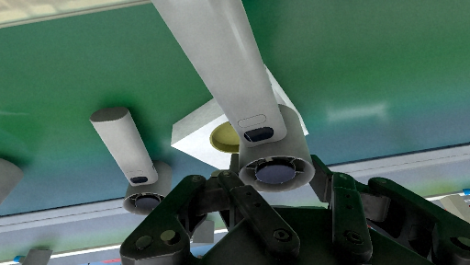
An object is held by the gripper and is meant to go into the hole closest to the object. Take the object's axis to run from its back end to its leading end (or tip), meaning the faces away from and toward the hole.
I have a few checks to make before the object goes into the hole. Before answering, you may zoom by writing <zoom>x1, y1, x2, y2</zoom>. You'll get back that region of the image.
<zoom>150, 25, 390, 265</zoom>
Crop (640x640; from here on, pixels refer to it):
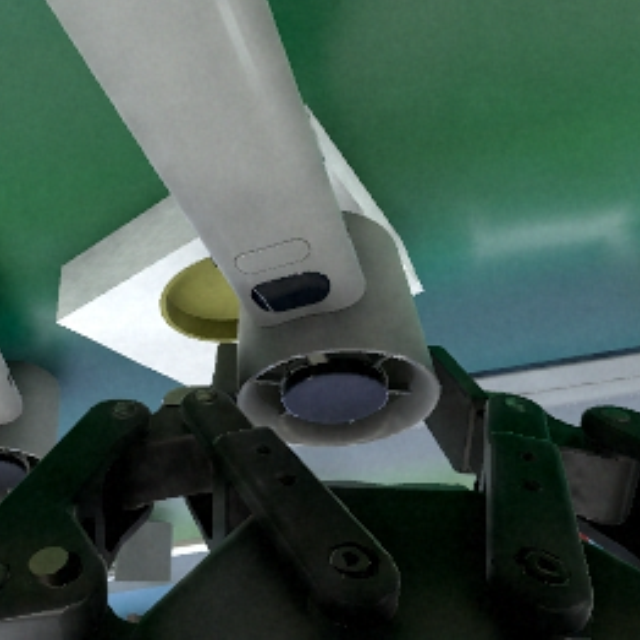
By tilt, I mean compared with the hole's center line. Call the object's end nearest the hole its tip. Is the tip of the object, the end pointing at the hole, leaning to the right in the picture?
Yes
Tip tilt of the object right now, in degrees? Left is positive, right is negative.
-7°
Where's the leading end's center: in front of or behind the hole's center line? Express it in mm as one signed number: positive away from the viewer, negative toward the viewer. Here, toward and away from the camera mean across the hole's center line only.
-23
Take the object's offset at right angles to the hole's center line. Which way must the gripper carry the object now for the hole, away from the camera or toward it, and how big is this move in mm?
Away from the camera, 23 mm.
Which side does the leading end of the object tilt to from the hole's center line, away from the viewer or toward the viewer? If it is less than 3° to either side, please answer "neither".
Away
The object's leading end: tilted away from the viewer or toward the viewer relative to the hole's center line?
Away
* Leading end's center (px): [318, 267]
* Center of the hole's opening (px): [236, 301]
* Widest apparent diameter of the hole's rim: 143 px
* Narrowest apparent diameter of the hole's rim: 83 px
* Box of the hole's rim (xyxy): [165, 254, 306, 339]
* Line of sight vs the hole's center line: 55°
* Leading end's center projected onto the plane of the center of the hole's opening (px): [312, 248]
